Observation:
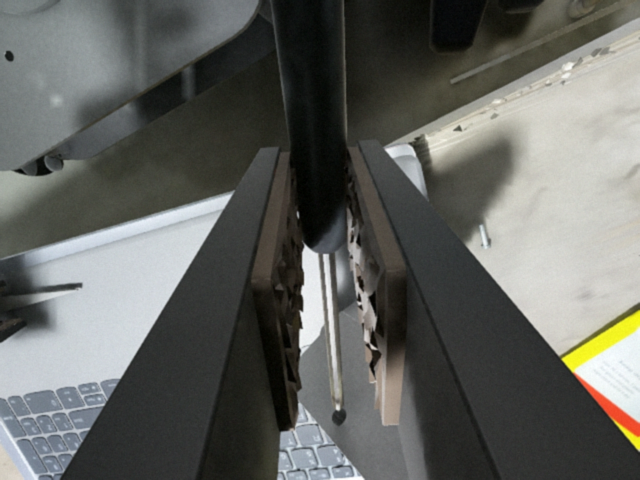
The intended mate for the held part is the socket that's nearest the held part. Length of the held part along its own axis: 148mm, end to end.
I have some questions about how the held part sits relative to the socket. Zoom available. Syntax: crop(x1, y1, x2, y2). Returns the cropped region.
crop(250, 330, 370, 450)
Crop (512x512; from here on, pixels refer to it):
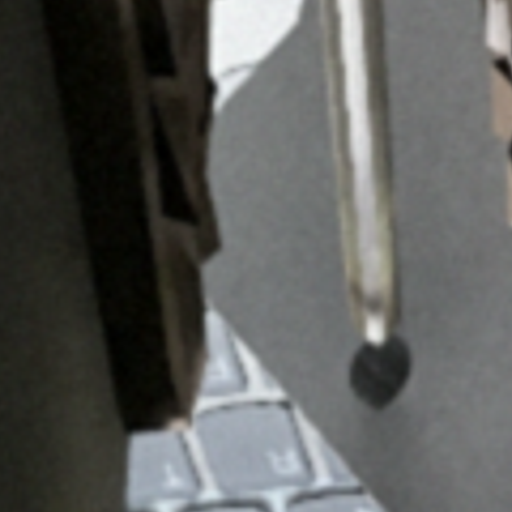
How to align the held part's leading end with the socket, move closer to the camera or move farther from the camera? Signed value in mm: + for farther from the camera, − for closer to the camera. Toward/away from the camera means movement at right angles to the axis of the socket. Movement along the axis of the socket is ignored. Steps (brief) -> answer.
Leading end at (378, 347), socket at (380, 371)
Gap along the axis ≈ 0.2 mm
Pushed straight in, it lands at (379, 348)
Its miss has a component of 14.4 px farther from the camera
Scale that way ≈ 9.97 px/mm
Offset = 14.4 / 9.97 = 1.4 mm
=> -1.4
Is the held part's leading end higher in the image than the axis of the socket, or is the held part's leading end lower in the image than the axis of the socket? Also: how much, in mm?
Higher, 1.3 mm
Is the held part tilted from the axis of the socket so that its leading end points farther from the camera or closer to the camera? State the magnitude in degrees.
Farther, 18°
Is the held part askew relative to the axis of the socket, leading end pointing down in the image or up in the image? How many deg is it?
Down, 20°
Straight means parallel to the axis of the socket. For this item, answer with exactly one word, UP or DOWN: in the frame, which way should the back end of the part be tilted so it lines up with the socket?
DOWN
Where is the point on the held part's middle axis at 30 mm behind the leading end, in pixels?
(360, 118)
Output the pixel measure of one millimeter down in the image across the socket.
13.0
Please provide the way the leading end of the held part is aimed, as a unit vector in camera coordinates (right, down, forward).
[0.07, 0.81, 0.59]
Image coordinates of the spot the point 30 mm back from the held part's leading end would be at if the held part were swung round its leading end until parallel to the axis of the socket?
(175, 155)
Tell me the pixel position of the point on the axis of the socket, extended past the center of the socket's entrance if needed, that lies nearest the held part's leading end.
(379, 370)
